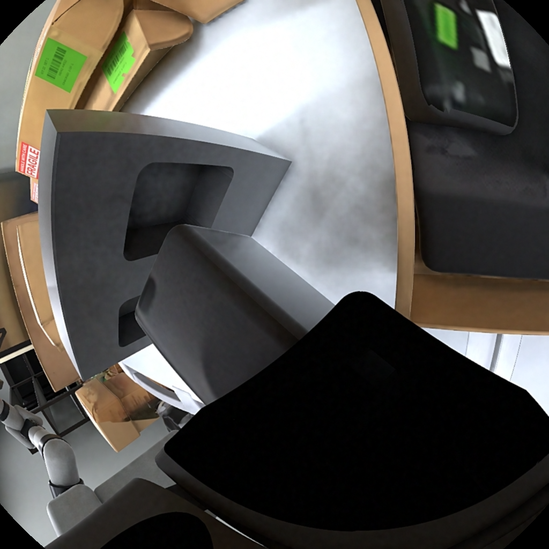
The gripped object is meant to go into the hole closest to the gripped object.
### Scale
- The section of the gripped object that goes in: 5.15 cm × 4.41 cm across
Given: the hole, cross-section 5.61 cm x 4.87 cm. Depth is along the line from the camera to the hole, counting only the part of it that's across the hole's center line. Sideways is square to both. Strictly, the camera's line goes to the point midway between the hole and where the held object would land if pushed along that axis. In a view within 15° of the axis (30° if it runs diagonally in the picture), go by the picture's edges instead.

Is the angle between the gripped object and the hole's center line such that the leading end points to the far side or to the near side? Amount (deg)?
Far side, 4 deg

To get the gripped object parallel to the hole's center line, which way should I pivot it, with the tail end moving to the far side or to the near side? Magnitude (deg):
Far side, 4 deg

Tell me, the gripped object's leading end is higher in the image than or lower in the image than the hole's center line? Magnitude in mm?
Lower, 15.2 mm

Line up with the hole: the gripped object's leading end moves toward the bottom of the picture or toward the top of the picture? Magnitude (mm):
Up, 15.2 mm

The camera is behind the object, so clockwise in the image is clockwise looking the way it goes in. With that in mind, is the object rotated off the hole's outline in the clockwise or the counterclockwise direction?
It's rotated off in the clockwise direction.

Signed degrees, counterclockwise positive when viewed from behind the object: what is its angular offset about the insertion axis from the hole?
-15

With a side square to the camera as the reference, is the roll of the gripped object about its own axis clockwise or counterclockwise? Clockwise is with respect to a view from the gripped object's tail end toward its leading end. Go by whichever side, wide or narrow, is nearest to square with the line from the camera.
Counterclockwise
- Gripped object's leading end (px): (191, 270)
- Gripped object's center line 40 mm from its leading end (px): (260, 336)
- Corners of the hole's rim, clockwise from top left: (141, 161), (237, 167), (205, 241), (122, 264)
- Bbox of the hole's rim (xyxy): [122, 161, 237, 264]
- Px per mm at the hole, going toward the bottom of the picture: 2.1
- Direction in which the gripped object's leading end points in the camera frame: [-0.74, -0.61, 0.30]
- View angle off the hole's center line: 50 deg
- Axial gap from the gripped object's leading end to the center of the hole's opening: 27.0 mm
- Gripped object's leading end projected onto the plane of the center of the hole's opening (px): (158, 234)
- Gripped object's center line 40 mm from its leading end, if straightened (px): (260, 338)
